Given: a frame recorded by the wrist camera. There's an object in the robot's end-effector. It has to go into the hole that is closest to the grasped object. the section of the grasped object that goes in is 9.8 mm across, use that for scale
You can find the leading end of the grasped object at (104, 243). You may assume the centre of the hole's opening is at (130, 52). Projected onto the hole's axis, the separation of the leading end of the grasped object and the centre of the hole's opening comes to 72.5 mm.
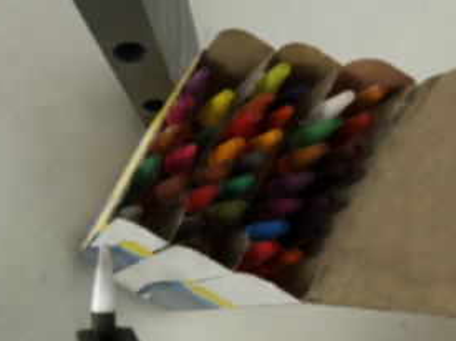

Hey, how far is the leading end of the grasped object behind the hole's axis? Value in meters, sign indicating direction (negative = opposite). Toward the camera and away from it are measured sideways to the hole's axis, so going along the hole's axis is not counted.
-0.0051
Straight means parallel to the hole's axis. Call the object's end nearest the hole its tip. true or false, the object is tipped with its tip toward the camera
true
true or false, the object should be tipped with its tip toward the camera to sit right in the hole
false
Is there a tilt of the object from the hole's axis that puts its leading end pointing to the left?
Yes
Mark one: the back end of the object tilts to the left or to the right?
right
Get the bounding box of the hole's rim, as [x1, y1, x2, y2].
[113, 42, 146, 62]
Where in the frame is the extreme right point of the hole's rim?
(146, 54)
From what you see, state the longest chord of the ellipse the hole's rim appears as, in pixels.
34 px
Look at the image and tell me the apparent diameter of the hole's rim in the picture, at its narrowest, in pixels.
20 px
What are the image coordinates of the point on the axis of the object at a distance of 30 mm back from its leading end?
(103, 325)
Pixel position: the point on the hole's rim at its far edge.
(128, 62)
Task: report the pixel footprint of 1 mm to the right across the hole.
2.7
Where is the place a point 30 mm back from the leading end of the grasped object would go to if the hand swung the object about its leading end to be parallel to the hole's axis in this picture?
(94, 325)
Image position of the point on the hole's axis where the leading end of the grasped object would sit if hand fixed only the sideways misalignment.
(104, 245)
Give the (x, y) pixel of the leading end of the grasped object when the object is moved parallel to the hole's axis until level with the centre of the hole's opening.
(130, 44)
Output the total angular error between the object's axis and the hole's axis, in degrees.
10.6°
